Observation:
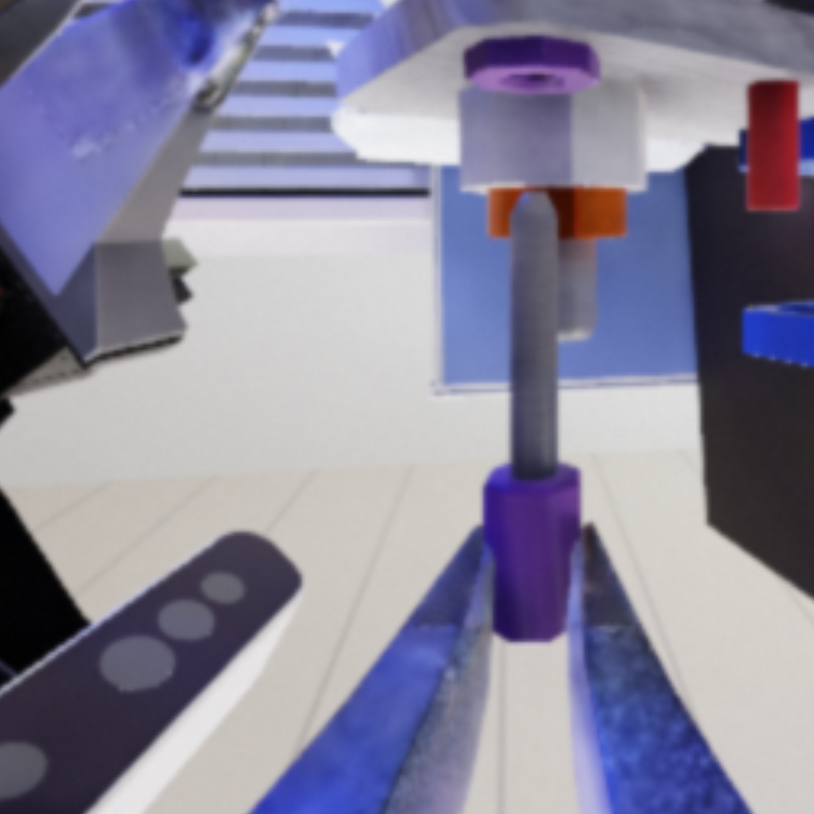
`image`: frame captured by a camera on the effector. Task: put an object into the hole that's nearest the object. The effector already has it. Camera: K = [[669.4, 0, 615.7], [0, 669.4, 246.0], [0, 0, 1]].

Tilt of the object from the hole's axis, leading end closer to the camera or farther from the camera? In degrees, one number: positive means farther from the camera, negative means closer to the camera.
1
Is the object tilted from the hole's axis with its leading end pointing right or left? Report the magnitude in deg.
right, 1 degree
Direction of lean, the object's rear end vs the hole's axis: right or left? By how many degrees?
left, 1 degree
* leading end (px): [533, 193]
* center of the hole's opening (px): [533, 82]
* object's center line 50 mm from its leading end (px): [533, 531]
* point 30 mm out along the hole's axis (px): [535, 289]
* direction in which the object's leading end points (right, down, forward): [0.00, -1.00, 0.00]
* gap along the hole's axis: 15.9 mm
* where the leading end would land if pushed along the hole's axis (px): [532, 85]
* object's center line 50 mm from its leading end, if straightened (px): [537, 527]
